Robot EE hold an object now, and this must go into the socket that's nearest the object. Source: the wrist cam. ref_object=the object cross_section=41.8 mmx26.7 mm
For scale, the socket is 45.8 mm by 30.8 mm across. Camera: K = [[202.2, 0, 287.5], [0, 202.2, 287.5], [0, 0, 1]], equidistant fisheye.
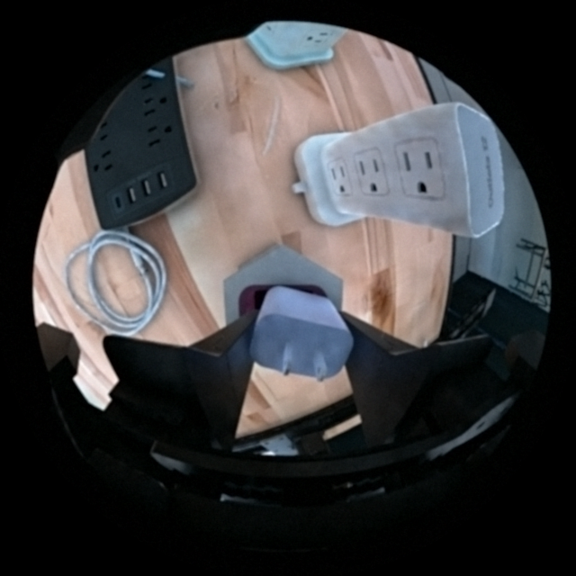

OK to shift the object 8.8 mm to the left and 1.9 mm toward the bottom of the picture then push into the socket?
No. Tilt the object's rear end 7.0 degrees toward the top of the picture, pivoting on its leading end. Roll it 14.9 degrees anticlockwise, as seen from its rear end. Then make that move, and push it straight in.
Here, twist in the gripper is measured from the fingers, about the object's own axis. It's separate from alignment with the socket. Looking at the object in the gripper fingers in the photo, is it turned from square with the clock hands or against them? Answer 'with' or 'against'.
with
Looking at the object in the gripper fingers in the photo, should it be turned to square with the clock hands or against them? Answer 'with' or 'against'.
against
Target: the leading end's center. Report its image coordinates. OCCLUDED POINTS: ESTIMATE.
(297, 312)
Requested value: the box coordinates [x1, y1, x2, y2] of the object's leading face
[261, 286, 332, 335]
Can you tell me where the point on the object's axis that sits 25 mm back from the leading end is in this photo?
(299, 331)
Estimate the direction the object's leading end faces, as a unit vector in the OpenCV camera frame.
[0.00, -0.25, 0.97]
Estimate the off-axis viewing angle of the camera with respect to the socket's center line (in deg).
15.1
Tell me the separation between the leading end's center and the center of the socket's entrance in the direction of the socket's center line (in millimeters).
2.1
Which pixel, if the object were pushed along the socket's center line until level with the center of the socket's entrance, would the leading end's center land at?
(297, 311)
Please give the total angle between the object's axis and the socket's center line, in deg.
7.0
